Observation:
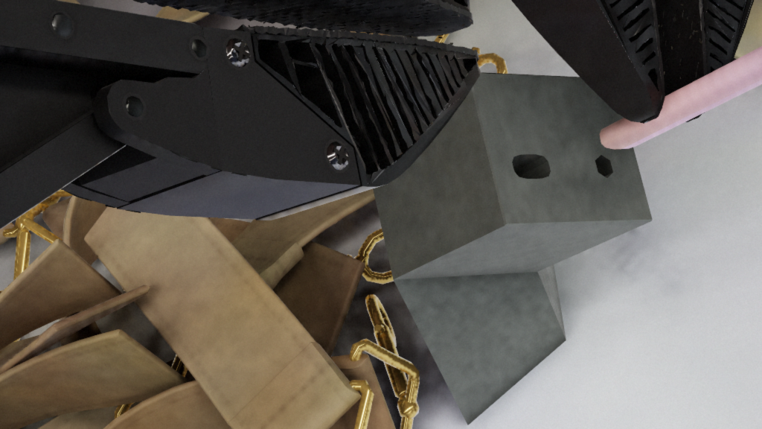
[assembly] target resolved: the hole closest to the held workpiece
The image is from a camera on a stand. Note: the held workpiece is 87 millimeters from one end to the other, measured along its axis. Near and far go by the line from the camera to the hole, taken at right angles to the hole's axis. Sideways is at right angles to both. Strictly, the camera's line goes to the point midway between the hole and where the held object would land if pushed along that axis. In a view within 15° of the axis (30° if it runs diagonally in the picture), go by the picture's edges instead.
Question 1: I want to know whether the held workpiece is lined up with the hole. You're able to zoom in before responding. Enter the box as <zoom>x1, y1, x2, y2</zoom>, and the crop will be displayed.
<zoom>392, 0, 762, 370</zoom>
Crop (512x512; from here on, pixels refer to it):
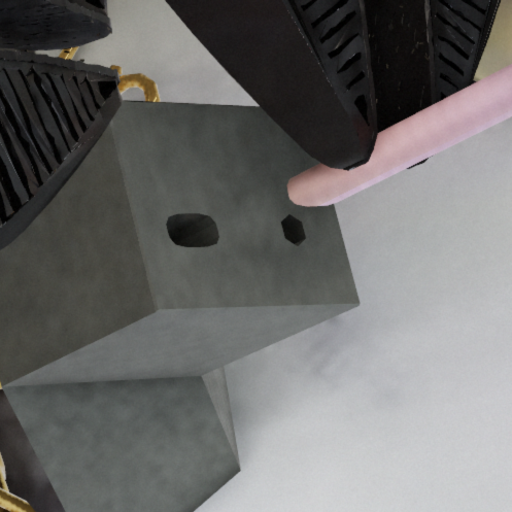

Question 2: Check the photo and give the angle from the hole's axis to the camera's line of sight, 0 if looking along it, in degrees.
47.3°

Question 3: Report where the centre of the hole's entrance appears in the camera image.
(192, 230)

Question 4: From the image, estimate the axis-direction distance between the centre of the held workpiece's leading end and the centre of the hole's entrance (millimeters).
21 mm

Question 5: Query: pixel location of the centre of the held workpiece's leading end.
(307, 193)

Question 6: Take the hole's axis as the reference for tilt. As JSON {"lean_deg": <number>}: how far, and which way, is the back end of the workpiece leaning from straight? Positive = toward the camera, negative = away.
{"lean_deg": 5.4}

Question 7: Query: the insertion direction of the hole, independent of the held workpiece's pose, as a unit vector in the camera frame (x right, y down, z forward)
[-0.59, 0.32, 0.74]

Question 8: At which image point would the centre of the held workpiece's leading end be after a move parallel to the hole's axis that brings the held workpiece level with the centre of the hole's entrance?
(226, 234)

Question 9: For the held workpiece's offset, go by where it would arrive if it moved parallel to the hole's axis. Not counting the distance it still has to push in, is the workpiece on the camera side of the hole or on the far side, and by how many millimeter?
On the far side, 7 mm.

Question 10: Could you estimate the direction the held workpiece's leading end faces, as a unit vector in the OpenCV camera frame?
[-0.52, 0.29, 0.80]

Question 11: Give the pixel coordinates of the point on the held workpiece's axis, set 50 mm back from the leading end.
(506, 93)

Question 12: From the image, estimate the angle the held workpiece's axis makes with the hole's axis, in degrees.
5.4°
